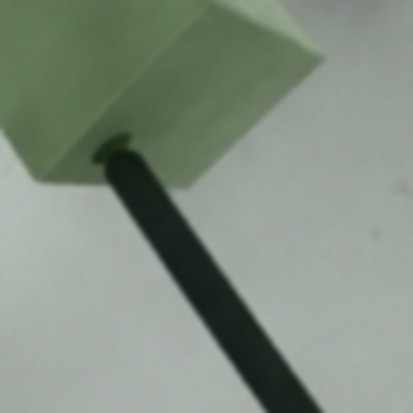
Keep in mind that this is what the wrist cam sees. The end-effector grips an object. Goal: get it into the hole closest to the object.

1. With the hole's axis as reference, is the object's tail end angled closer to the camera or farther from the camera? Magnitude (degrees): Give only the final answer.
closer, 3 degrees
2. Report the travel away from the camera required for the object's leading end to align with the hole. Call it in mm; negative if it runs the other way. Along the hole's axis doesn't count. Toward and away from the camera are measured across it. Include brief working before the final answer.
Leading end at (114, 153), hole at (111, 148)
Gap along the axis ≈ 2.0 mm
Pushed straight in, it lands at (106, 143)
Its miss has a component of 7.8 px closer to the camera
Scale that way ≈ 2.9 px/mm
Offset = 7.8 / 2.9 = 2.7 mm
Answer: 2.7
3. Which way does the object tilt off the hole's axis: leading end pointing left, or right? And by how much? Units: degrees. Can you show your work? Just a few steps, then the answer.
Leading end at (114, 153)
30 mm back along its center line: (237, 331)
If it were straight, that would be at (243, 329)
The difference has a component of 6.6 px left
At about 7.89 px/mm, that's 6.6 / 7.89 = 0.8 mm
Its tail end leans asin(0.8 / 30) = 2° that way, so its leading end points right
Answer: right, 2 degrees
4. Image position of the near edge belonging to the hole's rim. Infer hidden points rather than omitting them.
(106, 140)
